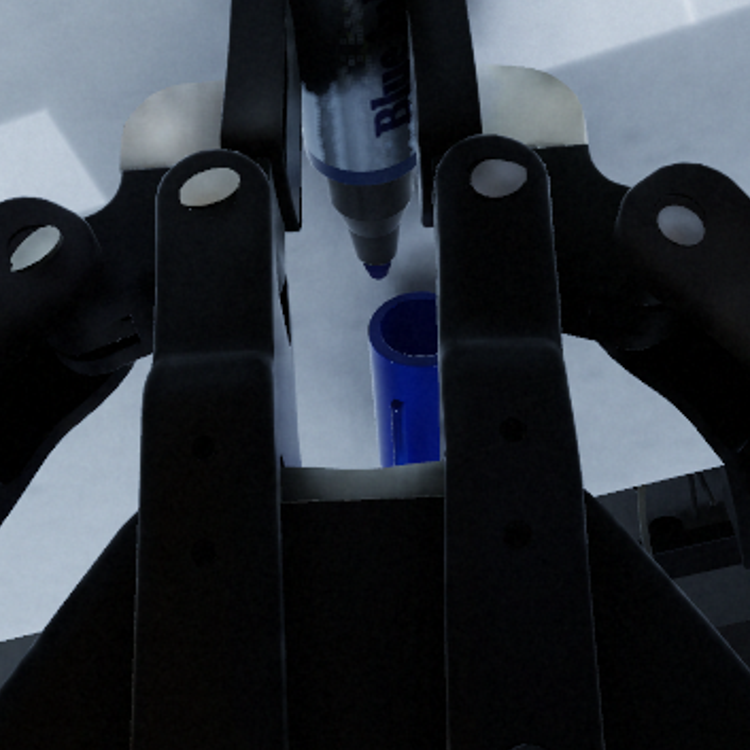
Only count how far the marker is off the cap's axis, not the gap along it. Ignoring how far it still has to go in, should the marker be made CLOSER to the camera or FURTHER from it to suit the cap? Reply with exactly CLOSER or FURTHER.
CLOSER

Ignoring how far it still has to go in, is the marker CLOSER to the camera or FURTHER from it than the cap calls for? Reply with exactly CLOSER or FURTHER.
FURTHER

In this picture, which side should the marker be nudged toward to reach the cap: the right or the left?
It should be nudged toward the right.

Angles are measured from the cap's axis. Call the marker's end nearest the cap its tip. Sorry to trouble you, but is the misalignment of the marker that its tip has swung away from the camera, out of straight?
Yes

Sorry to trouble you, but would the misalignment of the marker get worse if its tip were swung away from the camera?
Yes

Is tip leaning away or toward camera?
away
